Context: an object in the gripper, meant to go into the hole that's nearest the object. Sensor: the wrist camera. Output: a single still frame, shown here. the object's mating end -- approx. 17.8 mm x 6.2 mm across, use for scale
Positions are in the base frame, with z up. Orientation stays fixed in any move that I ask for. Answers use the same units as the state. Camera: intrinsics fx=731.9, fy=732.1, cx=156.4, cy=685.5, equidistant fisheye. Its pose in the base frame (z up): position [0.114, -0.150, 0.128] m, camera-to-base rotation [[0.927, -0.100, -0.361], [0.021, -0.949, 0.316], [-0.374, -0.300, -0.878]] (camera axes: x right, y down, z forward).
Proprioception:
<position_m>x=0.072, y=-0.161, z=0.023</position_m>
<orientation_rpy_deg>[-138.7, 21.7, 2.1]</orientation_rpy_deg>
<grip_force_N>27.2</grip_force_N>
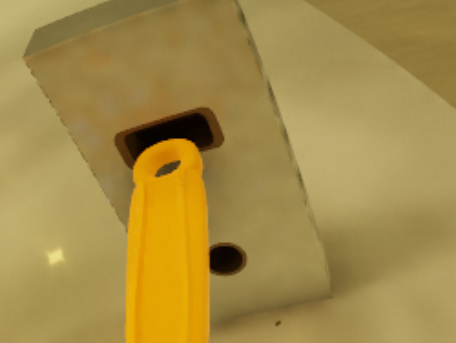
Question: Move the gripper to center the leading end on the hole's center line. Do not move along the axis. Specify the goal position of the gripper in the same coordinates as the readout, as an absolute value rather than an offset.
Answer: x=0.073, y=-0.161, z=0.025
